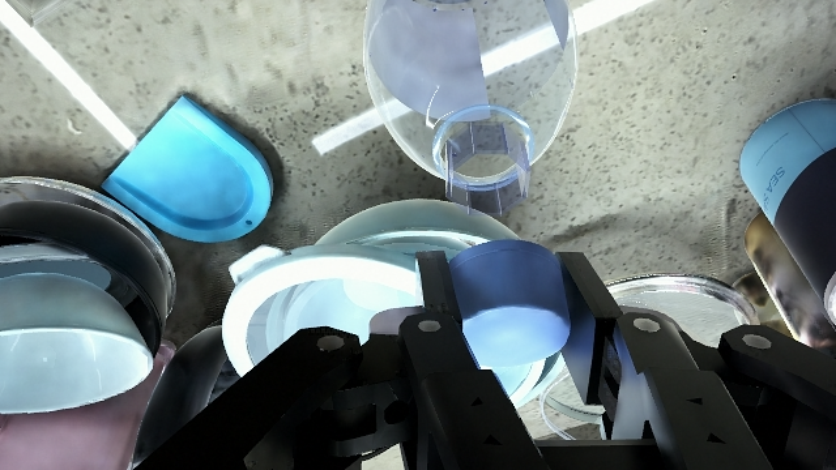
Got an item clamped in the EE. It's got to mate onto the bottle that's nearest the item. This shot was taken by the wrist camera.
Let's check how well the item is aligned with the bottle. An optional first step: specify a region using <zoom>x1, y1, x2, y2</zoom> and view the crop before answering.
<zoom>340, 130, 650, 440</zoom>
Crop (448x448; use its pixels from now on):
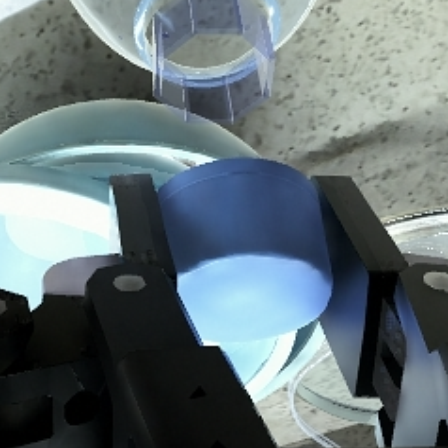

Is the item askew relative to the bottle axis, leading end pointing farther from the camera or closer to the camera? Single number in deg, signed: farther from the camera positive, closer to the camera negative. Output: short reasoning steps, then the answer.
If it were straight, the item would be seen about 45° from end-on
It's seen about 55° from end-on
Its rear end leans 55 - 45 = 10° farther from the camera, so its leading end points closer to the camera
So: -10

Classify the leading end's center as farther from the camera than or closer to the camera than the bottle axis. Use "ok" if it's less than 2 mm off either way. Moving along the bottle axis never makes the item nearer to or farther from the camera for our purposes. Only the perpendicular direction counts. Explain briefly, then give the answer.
Leading end at (232, 210), bottle at (214, 77)
Gap along the axis ≈ 30.1 mm
Pushed straight on, it lands at (217, 104)
Its miss has a component of 26.8 px farther from the camera
Scale that way ≈ 4.01 px/mm
Offset = 26.8 / 4.01 = 6.7 mm
So: farther

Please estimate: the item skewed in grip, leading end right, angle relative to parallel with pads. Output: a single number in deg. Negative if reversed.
1

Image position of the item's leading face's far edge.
(239, 256)

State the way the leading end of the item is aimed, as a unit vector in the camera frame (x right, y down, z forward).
[-0.02, -0.77, 0.63]

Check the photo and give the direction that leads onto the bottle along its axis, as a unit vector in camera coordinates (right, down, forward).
[-0.01, -0.66, 0.76]
